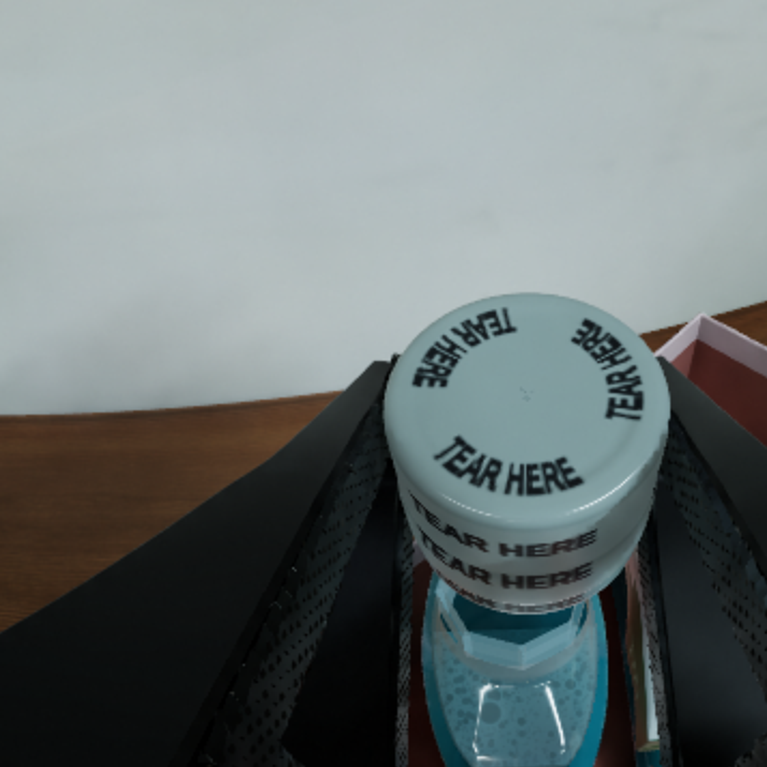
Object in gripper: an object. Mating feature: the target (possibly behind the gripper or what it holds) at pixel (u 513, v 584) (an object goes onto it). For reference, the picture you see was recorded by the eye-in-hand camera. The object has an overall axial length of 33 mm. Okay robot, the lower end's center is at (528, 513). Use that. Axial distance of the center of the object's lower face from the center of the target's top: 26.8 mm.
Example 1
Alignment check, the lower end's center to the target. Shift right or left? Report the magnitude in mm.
2.2 mm left
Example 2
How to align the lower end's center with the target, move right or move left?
Left
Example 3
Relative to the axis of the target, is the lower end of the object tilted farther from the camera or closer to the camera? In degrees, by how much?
6° farther
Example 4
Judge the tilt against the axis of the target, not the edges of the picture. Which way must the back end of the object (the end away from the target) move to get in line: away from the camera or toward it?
Away from the camera
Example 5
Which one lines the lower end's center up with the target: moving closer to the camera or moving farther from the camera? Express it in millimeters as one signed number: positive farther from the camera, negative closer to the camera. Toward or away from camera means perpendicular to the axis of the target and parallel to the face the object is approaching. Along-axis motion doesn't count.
0.1
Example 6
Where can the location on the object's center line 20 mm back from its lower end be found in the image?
(527, 448)
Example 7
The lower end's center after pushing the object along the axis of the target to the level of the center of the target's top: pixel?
(526, 585)
